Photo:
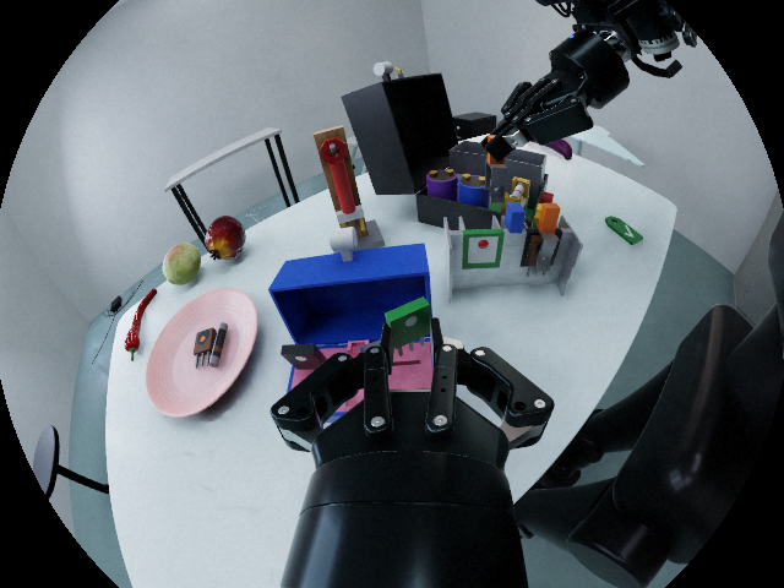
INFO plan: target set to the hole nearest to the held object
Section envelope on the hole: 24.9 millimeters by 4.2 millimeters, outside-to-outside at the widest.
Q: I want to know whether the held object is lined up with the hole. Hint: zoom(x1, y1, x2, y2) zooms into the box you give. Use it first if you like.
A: zoom(350, 270, 480, 400)
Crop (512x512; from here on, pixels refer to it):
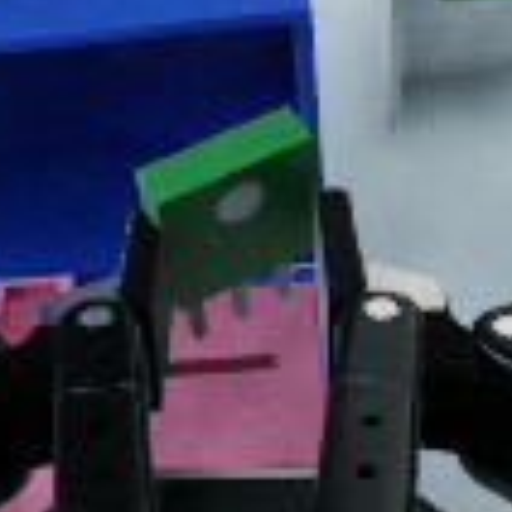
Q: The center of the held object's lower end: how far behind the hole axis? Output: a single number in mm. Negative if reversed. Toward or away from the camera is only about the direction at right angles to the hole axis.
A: +1
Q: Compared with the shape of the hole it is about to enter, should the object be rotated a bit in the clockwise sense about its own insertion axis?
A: Yes
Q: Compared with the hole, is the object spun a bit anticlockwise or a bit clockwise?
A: anticlockwise
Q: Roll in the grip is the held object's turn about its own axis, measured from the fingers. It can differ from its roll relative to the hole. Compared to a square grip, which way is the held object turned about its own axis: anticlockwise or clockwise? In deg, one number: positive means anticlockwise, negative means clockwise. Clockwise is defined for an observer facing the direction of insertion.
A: +27
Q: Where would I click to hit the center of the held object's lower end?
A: (242, 318)
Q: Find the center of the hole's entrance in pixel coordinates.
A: (221, 365)
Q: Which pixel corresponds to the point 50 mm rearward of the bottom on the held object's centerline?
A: (226, 167)
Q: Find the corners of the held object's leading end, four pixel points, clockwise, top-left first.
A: (194, 337), (285, 294), (289, 300), (198, 343)
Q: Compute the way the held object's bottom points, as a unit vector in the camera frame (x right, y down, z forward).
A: [0.11, 0.69, 0.71]
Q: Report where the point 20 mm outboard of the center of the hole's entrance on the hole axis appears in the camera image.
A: (211, 320)
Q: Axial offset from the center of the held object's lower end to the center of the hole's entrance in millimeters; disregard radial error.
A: 16 mm
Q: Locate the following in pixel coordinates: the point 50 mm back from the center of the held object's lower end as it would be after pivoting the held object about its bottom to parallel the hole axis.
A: (218, 172)
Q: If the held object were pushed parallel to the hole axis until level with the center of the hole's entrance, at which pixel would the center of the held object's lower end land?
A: (248, 356)
